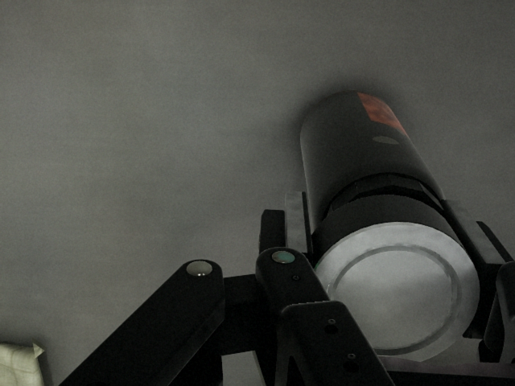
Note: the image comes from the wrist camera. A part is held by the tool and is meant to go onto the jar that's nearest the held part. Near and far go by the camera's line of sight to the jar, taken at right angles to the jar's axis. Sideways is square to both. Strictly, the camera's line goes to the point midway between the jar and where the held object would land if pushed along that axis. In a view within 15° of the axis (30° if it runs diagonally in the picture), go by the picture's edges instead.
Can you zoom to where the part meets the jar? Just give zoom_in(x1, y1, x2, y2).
zoom_in(220, 106, 500, 386)
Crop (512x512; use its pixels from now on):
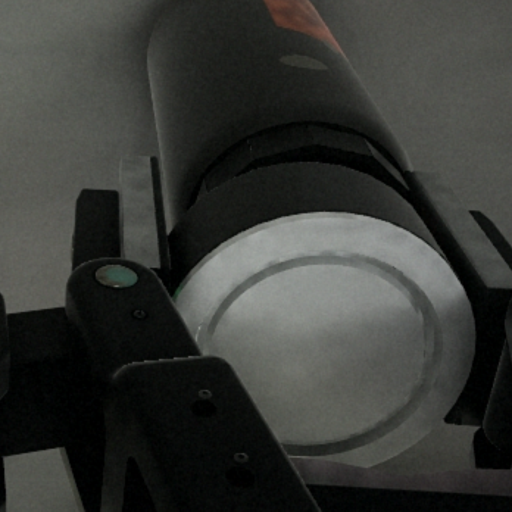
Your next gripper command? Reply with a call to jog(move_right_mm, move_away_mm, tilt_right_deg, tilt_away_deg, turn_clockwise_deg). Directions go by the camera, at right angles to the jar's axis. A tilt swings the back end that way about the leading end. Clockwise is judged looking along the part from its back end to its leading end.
jog(4.0, 2.1, 0, 3, 0)
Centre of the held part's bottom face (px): (293, 289)
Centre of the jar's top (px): (305, 245)
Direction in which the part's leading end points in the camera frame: [0.03, -0.41, 0.91]
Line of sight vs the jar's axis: 34.6°
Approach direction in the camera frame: [0.01, -0.46, 0.89]
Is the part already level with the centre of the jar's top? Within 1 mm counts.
No
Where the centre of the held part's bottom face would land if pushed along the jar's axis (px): (277, 242)
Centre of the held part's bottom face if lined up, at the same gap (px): (323, 292)
